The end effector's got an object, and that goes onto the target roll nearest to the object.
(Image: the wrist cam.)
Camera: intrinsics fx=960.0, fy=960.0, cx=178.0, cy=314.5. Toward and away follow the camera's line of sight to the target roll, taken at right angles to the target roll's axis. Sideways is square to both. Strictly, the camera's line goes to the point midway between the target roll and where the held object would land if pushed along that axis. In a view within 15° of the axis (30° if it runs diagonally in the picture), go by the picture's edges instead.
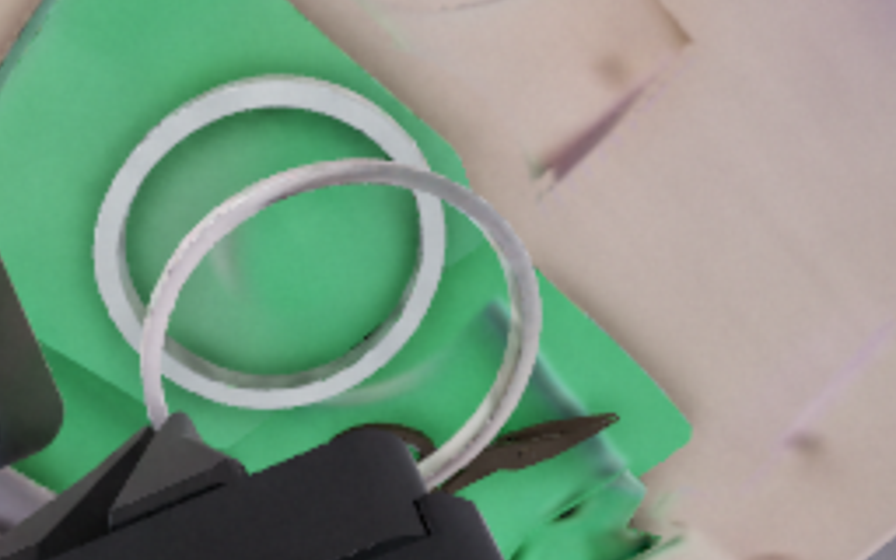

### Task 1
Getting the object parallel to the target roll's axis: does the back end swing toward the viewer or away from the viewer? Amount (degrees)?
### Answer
1° toward
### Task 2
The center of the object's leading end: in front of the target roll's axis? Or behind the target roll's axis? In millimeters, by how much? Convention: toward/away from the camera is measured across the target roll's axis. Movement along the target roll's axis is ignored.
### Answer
9.6 mm behind
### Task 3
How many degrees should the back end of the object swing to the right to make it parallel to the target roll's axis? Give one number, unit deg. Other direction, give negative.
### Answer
1
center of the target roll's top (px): (271, 258)
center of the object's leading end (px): (334, 352)
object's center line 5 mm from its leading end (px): (339, 363)
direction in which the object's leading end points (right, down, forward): [-0.05, -0.42, 0.90]
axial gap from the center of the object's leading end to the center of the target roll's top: 39.0 mm
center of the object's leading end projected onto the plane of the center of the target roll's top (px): (303, 283)
